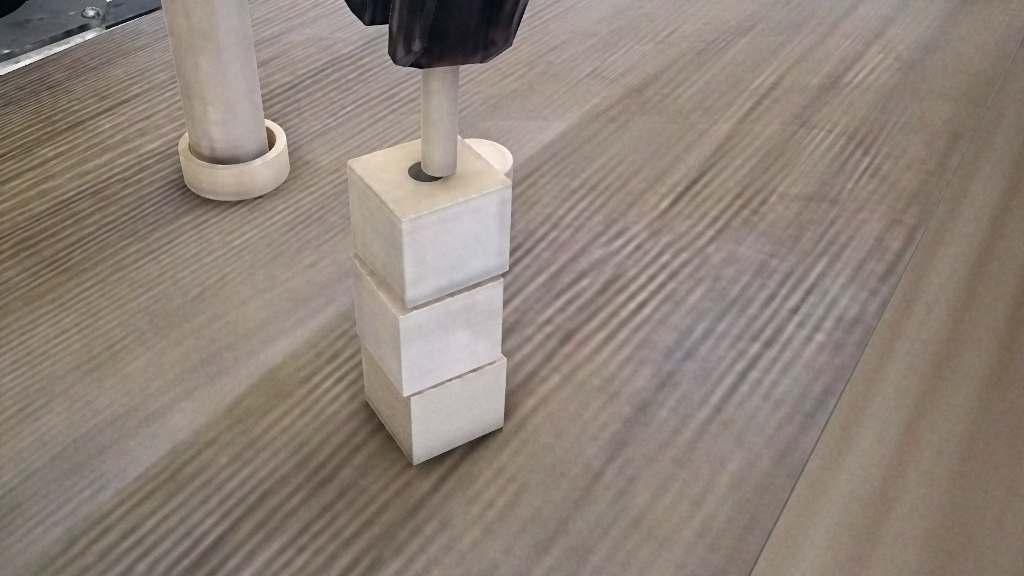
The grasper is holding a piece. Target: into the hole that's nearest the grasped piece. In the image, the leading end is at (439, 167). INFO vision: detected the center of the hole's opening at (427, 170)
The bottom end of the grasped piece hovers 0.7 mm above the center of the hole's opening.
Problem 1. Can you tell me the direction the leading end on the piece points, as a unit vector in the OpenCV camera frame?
[-0.06, 0.77, 0.64]
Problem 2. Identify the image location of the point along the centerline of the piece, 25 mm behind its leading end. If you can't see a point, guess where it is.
(440, 73)
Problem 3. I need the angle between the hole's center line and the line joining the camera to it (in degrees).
58°
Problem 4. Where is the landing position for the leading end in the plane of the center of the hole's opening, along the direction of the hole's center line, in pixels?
(439, 170)
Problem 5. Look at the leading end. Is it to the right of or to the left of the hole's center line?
right
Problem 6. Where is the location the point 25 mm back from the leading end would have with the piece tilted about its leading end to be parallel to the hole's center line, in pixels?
(437, 73)
